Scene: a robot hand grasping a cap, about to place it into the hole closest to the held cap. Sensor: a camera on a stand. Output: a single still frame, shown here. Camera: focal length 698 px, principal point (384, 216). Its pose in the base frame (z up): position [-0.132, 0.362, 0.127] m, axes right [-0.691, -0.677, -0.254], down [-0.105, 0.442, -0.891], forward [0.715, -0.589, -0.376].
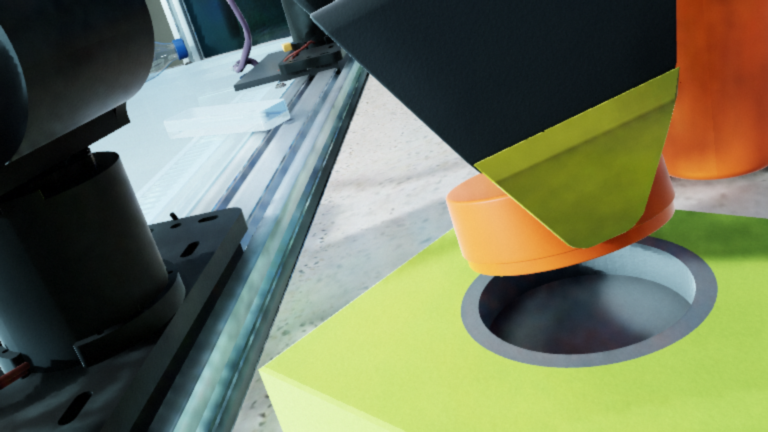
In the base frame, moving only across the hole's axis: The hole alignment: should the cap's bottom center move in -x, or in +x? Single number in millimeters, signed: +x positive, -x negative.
-1
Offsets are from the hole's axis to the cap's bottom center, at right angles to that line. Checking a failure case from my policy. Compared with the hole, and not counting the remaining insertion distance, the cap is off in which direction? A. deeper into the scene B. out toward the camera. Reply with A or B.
A
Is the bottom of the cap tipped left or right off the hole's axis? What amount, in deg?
Right, 7 degrees
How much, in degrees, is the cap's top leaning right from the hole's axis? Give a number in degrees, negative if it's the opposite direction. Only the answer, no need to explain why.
-7
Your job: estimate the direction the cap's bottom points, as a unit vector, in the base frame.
[-0.21, 0.09, -0.97]
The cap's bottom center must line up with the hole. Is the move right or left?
Right
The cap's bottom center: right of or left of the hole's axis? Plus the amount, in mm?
Left, 1 mm
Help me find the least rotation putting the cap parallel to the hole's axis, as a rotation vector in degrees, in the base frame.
[-5, -12, 0]
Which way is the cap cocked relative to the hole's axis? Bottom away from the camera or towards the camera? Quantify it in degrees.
Towards, 11 degrees
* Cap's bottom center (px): (567, 234)
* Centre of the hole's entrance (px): (581, 290)
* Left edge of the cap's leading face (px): (469, 261)
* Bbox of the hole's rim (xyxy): [479, 240, 694, 354]
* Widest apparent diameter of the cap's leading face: 214 px
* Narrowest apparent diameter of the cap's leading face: 55 px
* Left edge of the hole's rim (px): (478, 304)
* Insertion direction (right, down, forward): [0.25, 0.89, 0.38]
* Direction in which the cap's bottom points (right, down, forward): [0.33, 0.93, 0.16]
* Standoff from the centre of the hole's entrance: 16 mm
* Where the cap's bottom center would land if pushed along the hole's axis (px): (577, 289)
